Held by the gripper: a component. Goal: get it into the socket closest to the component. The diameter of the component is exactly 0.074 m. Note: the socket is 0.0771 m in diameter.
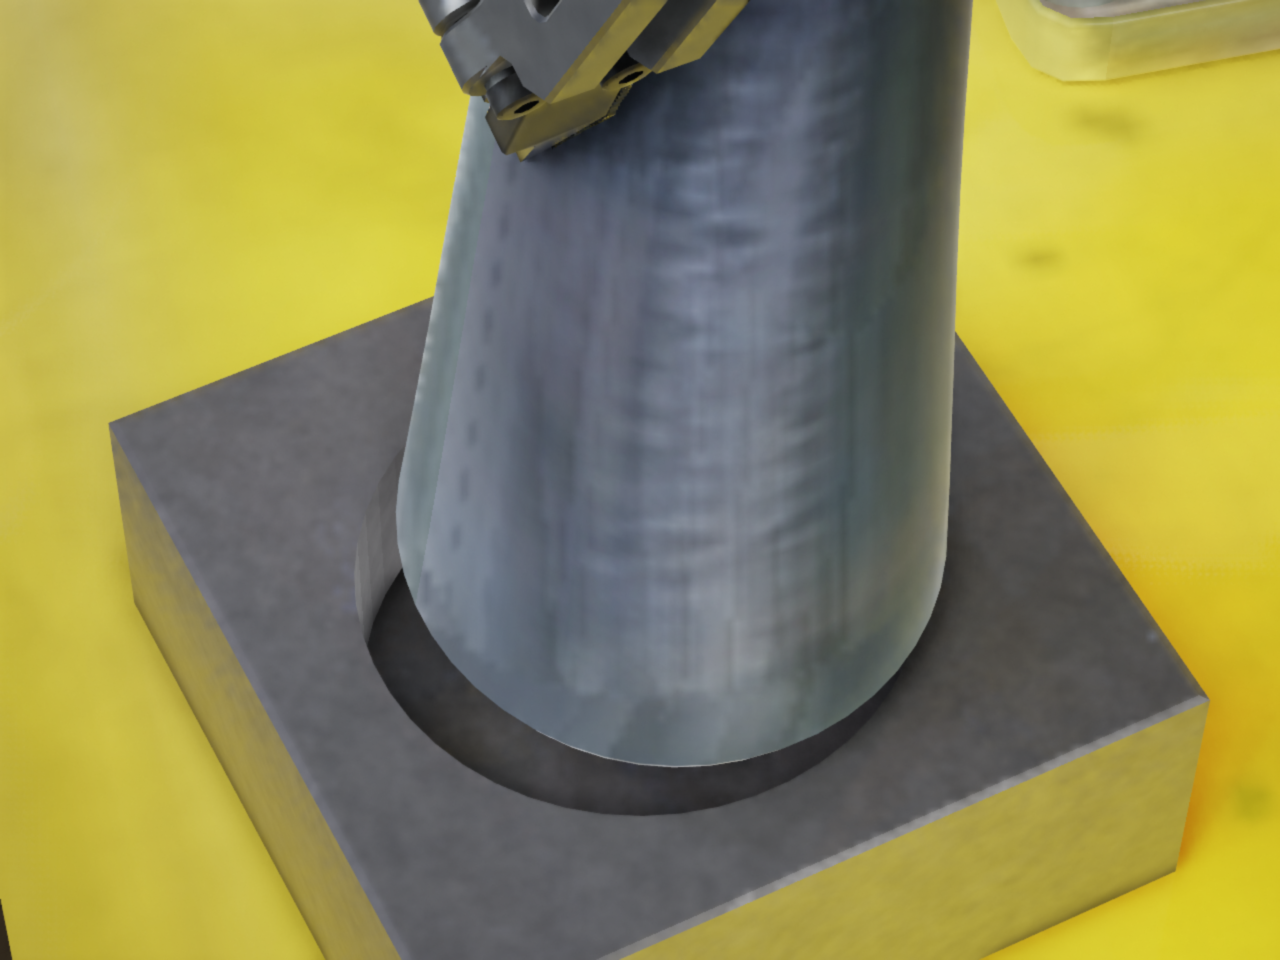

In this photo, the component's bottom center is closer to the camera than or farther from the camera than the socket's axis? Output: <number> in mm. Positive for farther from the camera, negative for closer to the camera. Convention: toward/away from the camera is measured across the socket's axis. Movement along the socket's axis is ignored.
2.0

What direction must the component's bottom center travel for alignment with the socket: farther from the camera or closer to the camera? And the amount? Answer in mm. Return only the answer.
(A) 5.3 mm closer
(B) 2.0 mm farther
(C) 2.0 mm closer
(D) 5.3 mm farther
C

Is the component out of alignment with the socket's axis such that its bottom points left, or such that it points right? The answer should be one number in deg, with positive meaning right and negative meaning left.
-3

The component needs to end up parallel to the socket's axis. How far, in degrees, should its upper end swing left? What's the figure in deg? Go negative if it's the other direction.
3

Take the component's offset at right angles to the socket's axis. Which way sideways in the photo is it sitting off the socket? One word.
right

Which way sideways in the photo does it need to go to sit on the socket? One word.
left

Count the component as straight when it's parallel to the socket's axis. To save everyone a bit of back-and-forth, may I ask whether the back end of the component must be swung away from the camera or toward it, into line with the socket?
Away
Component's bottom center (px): (669, 539)
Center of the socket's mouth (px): (638, 571)
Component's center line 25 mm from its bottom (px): (681, 441)
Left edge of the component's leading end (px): (407, 527)
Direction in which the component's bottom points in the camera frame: [-0.06, 0.52, 0.85]
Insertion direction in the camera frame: [-0.01, 0.58, 0.81]
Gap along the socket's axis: 4.9 mm
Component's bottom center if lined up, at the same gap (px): (638, 551)
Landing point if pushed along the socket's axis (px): (669, 560)
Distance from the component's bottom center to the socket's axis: 4.6 mm
